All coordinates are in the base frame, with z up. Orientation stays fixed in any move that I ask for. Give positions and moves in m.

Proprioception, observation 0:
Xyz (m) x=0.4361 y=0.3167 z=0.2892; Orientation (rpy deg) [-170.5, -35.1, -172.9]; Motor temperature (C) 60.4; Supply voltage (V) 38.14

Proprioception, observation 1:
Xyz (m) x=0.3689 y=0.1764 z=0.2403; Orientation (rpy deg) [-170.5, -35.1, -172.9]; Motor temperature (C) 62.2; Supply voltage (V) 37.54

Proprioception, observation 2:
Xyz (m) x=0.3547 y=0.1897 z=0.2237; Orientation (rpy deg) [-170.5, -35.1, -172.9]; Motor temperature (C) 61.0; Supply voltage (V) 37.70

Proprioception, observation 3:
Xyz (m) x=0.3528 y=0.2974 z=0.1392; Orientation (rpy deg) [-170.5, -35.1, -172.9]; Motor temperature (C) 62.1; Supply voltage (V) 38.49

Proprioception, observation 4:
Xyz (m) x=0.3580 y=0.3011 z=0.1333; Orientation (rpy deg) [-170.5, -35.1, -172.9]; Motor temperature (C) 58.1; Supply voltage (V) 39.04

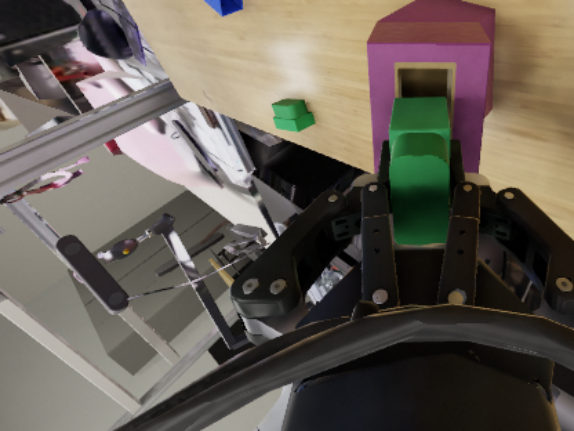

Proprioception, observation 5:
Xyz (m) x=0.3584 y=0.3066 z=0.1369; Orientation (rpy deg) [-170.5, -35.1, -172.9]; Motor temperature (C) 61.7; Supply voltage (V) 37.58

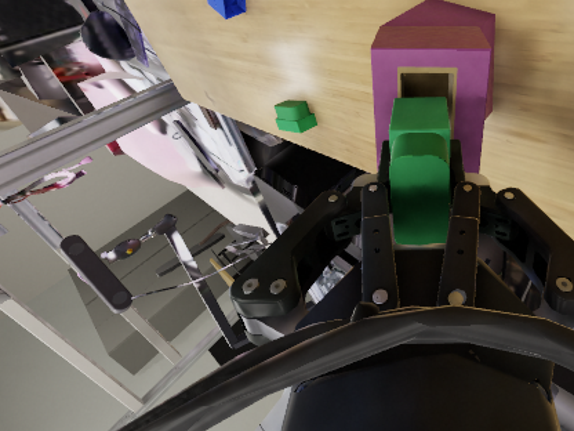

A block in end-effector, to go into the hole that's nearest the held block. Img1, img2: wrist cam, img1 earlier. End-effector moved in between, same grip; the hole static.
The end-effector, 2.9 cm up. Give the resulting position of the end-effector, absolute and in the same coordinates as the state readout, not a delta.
x=0.3584 y=0.3066 z=0.1659
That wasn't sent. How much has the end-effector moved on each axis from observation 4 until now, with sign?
x=0.0004 y=0.0055 z=0.0036
